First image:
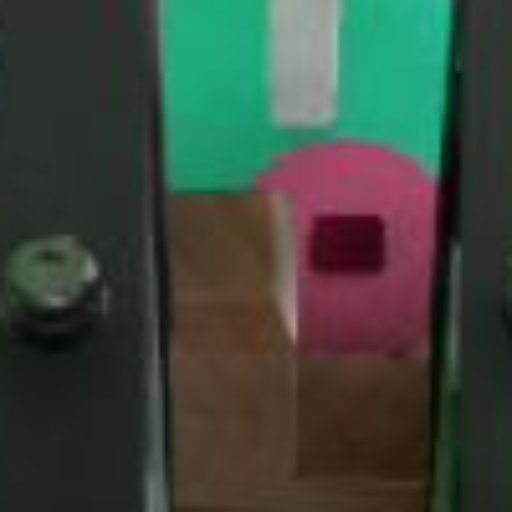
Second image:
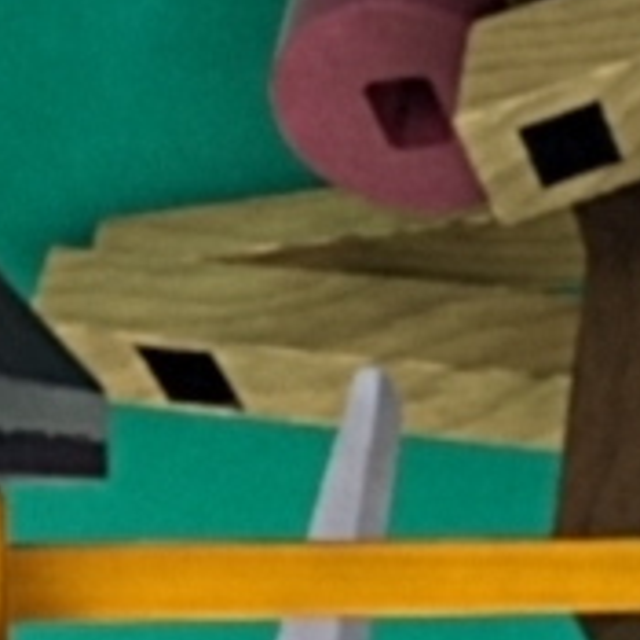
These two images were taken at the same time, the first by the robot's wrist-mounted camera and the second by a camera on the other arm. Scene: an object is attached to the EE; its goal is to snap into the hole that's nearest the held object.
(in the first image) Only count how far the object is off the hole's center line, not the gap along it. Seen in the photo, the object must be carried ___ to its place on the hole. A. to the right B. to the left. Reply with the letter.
A

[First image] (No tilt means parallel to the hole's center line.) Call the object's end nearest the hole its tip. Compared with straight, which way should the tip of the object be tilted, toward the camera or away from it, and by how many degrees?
Away from the camera, 2°

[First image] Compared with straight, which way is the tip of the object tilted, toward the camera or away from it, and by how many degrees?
Toward the camera, 2°
